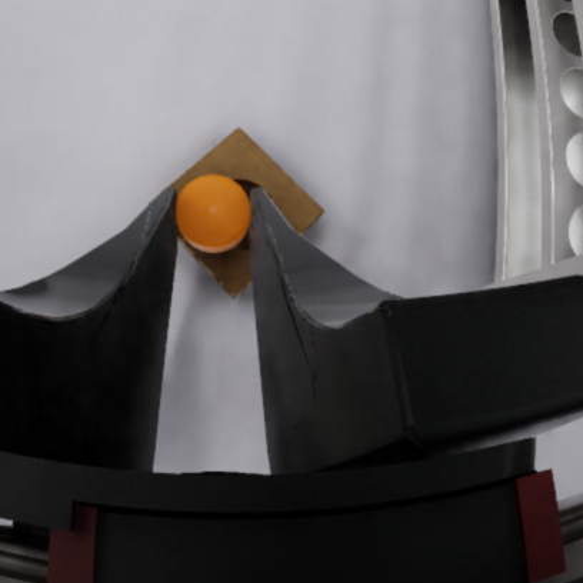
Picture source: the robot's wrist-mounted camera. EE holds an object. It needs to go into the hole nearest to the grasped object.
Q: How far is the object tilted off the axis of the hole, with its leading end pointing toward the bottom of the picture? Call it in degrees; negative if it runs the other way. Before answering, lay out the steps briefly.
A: Leading end at (213, 217)
10 mm back along its center line: (212, 210)
If it were straight, that would be at (213, 209)
The difference has a component of 0.5 px toward the bottom of the picture
At about 3.5 px/mm, that's 0.5 / 3.5 = 0.1 mm
Its rear end leans asin(0.1 / 10) = 1° that way, so its leading end points toward the top of the picture
So: -1
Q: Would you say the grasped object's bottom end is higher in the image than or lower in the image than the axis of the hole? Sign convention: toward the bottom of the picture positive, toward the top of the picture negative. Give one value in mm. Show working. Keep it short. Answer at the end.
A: Leading end at (213, 217), hole at (238, 214)
Gap along the axis ≈ 8.1 mm
Pushed straight in, it lands at (214, 223)
Its miss has a component of 9.5 px toward the bottom of the picture
Scale that way ≈ 3.13 px/mm
Offset = 9.5 / 3.13 = 3.0 mm
So: 3.0
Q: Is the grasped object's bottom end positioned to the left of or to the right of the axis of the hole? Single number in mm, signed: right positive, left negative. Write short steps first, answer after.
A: Leading end at (213, 217), hole at (238, 214)
Gap along the axis ≈ 8.1 mm
Pushed straight in, it lands at (214, 223)
Its miss has a component of 24.6 px left
Scale that way ≈ 3.26 px/mm
Offset = 24.6 / 3.26 = 7.5 mm
So: -7.5
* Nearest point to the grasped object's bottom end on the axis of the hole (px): (239, 208)
